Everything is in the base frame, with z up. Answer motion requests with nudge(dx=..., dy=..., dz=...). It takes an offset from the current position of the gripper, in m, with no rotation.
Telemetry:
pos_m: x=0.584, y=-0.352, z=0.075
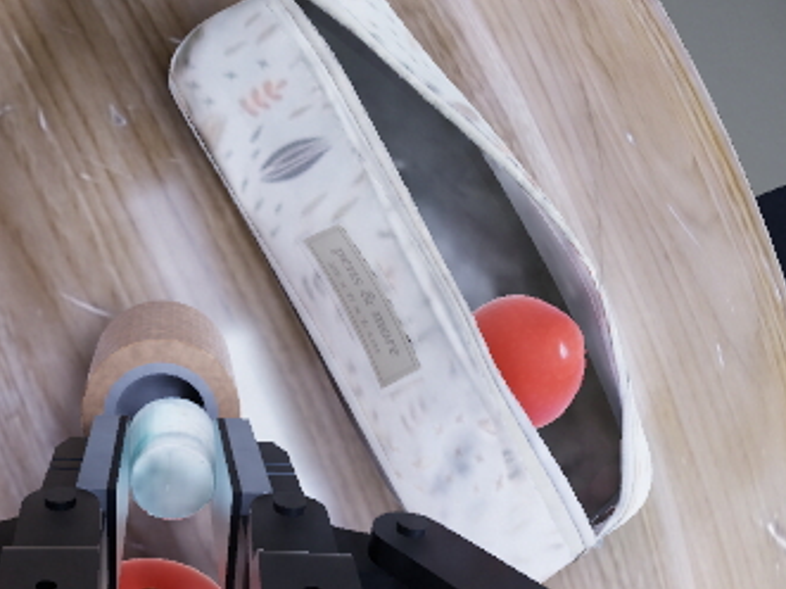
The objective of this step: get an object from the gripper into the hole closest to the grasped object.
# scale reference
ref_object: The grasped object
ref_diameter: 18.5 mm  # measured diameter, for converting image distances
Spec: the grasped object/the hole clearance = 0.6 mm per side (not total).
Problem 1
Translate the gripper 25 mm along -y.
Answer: nudge(dx=0.000, dy=-0.025, dz=0.000)
